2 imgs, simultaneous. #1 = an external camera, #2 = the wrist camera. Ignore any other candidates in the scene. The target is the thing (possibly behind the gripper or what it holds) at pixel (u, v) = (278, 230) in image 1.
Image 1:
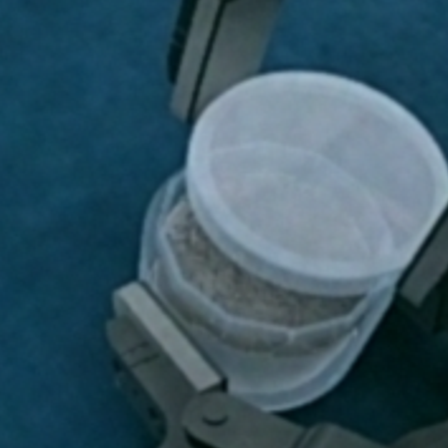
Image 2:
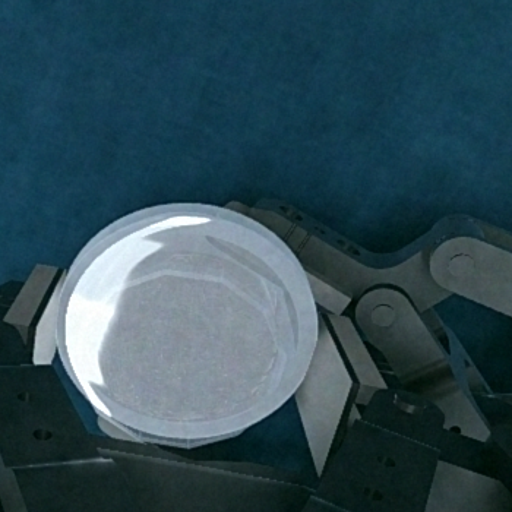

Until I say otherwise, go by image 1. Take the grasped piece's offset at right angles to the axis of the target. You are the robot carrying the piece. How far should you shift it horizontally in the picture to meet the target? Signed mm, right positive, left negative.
-5 mm
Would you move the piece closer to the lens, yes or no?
Yes
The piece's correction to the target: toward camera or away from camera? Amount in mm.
Toward camera, 14 mm.
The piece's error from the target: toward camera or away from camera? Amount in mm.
Away from camera, 14 mm.
